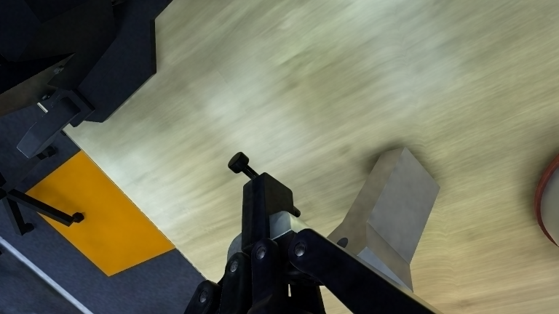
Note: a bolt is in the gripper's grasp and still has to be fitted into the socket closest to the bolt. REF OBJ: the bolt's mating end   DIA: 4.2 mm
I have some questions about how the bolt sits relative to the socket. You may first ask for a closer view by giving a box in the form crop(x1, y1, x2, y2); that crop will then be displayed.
crop(260, 210, 360, 310)
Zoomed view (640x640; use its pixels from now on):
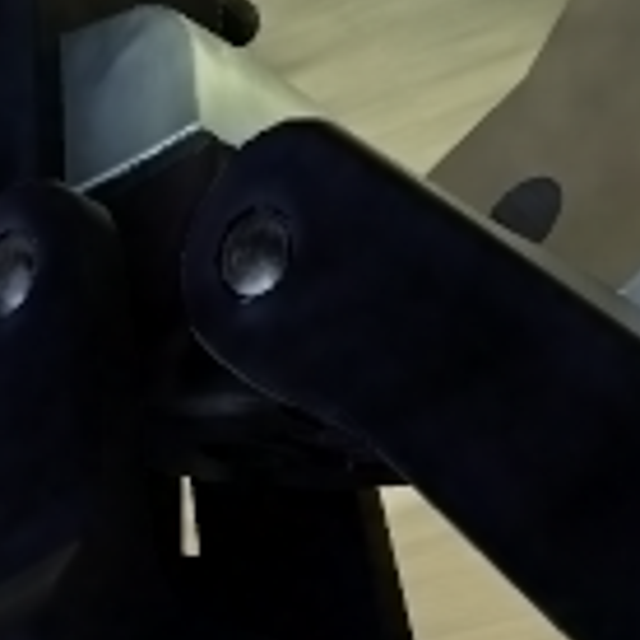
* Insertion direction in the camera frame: [0.69, 0.68, 0.23]
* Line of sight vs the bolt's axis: 57°
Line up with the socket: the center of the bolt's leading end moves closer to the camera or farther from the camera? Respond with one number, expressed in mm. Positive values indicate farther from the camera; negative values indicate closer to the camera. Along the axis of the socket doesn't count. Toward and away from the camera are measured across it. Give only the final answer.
+0.9
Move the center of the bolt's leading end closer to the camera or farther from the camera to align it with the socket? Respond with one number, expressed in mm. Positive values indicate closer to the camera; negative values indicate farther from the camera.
-0.9
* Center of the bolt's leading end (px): (246, 31)
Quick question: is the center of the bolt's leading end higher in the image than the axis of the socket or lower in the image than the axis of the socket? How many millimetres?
Lower, 4.6 mm
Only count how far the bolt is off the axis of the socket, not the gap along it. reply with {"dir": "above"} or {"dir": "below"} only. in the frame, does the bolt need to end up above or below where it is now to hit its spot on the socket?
{"dir": "above"}
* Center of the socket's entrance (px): (520, 220)
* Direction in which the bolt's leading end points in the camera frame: [0.67, 0.63, 0.39]
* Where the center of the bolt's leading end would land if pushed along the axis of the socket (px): (489, 263)
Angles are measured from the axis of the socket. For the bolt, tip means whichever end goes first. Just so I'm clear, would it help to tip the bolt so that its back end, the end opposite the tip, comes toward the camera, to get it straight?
No
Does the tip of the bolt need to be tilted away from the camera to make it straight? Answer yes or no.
no
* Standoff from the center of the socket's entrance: 31.3 mm
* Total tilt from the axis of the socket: 10°
